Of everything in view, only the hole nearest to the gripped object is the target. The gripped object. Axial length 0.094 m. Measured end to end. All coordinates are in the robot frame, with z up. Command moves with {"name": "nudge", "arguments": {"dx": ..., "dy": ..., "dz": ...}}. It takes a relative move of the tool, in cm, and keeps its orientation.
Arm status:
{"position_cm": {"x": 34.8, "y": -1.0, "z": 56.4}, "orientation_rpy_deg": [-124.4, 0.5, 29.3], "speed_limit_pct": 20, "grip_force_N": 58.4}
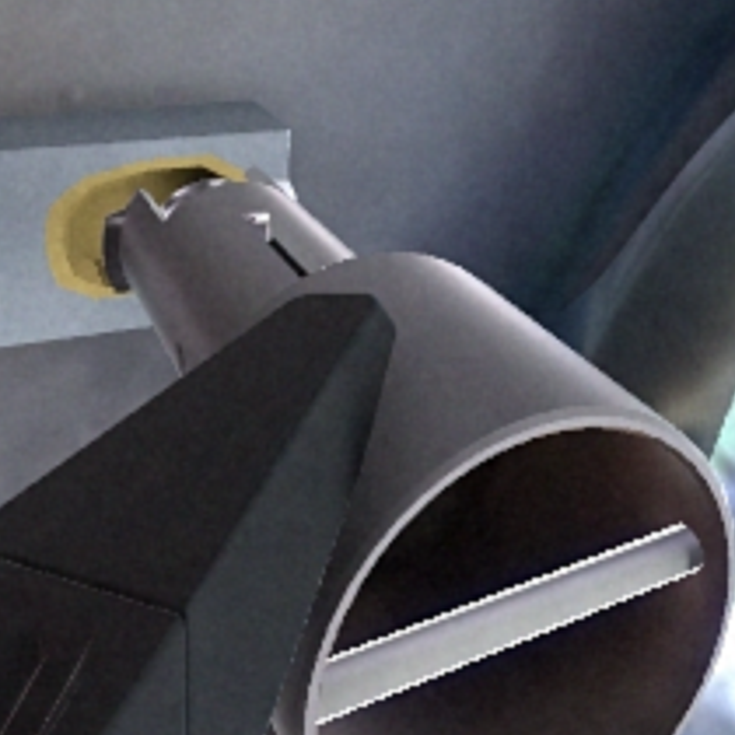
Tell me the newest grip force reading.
58.4 N
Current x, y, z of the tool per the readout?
{"x": 34.8, "y": -1.0, "z": 56.4}
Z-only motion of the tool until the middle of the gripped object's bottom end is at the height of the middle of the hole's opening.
{"name": "nudge", "arguments": {"dx": 0.0, "dy": 0.0, "dz": -2.9}}
